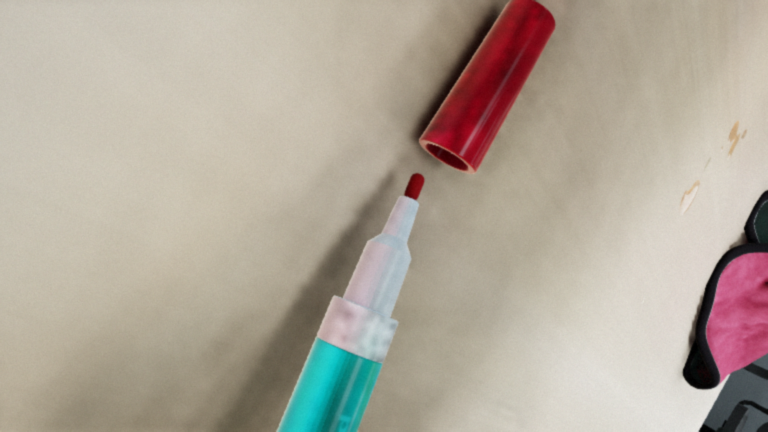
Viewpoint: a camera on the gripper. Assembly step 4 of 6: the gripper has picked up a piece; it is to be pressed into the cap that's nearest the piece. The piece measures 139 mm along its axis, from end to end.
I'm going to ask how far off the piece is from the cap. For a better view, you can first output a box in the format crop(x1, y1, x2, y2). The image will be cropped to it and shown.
crop(240, 30, 490, 280)
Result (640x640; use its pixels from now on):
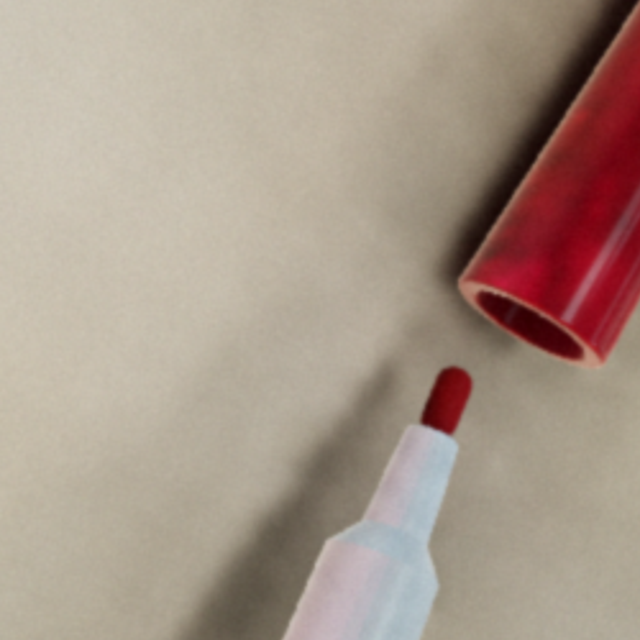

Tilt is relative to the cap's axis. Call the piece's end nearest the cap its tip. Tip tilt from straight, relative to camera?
9.8° away from the camera.

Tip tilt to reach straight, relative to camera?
9.8° toward the camera.

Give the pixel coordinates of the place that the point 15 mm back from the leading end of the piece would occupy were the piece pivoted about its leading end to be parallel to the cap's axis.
(378, 505)

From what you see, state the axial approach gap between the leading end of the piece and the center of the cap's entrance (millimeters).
8

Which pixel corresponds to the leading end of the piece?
(459, 369)

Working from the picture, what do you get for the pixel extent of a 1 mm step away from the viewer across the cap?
2.3

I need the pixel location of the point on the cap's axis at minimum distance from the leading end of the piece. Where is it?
(486, 397)

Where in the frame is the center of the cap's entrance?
(529, 326)

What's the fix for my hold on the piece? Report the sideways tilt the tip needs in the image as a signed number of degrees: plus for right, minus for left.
9.0°

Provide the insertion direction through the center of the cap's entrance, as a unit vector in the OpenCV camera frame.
[0.52, -0.86, 0.05]

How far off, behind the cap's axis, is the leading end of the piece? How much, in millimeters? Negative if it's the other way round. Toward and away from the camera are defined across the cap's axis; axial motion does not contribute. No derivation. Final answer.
-6

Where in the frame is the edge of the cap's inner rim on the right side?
(583, 357)

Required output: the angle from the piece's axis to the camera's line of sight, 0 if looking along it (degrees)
71.0

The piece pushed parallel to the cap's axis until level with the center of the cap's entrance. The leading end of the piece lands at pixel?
(504, 294)
